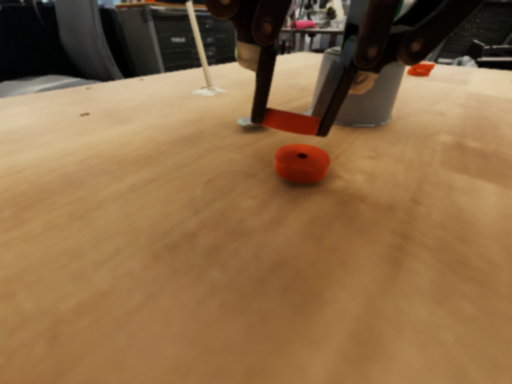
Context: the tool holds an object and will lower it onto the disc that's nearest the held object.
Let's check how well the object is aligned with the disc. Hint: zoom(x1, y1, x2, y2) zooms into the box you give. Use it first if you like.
zoom(220, 60, 360, 200)
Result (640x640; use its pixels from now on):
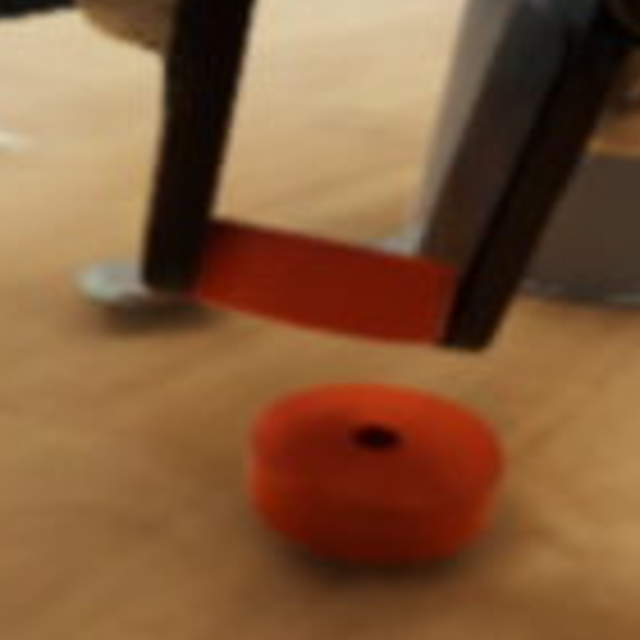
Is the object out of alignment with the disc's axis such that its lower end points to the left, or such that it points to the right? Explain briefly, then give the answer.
Lower end at (305, 318)
10 mm back along its center line: (324, 240)
If it were straight, that would be at (313, 243)
The difference has a component of 9.4 px to the right
At about 7.8 px/mm, that's 9.4 / 7.8 = 1.2 mm
Its top leans asin(1.2 / 10) = 7° that way, so its lower end points to the left
Answer: Left
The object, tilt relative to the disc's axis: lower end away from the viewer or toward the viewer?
Toward
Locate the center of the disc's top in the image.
(376, 437)
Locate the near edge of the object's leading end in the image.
(303, 330)
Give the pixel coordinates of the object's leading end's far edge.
(307, 309)
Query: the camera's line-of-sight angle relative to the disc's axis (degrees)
61°
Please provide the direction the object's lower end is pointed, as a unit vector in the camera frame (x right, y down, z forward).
[-0.18, 0.91, 0.37]
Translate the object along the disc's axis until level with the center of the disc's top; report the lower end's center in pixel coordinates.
(294, 433)
